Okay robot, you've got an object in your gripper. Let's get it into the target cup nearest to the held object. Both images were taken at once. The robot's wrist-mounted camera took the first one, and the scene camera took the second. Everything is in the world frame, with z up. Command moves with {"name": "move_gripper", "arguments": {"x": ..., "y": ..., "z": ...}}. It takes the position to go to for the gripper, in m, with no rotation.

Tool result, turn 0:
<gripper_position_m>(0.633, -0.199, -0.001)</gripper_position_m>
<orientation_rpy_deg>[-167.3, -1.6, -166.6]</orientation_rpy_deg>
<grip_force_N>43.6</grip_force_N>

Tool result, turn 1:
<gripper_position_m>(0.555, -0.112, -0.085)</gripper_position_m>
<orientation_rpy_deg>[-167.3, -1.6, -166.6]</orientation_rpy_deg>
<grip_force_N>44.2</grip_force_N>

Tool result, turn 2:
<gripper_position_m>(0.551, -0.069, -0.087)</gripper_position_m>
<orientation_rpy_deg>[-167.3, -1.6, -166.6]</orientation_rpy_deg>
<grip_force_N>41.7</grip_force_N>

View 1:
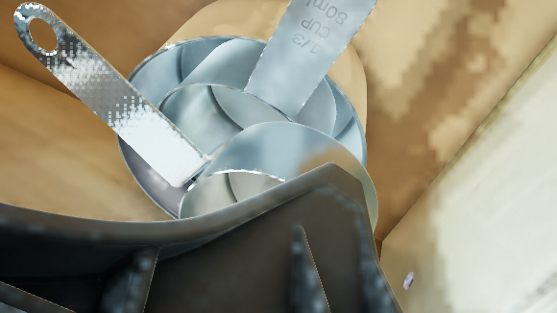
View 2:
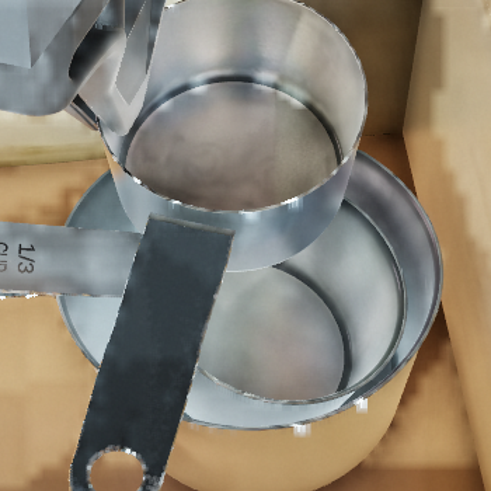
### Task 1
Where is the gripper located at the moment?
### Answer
(0.551, -0.069, -0.087)
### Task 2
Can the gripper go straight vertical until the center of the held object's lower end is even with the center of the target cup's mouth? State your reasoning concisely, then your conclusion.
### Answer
Now at (0.551, -0.069, -0.087)
Move by (0.000, 0.000, -0.005)
x: 0.551 + 0.000 = 0.551
y: -0.069 + 0.000 = -0.069
z: -0.087 - 0.005 = -0.092
Final answer: {"name": "move_gripper", "arguments": {"x": 0.551, "y": -0.069, "z": -0.092}}
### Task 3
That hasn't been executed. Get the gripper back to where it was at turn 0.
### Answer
{"name": "move_gripper", "arguments": {"x": 0.633, "y": -0.199, "z": -0.001}}
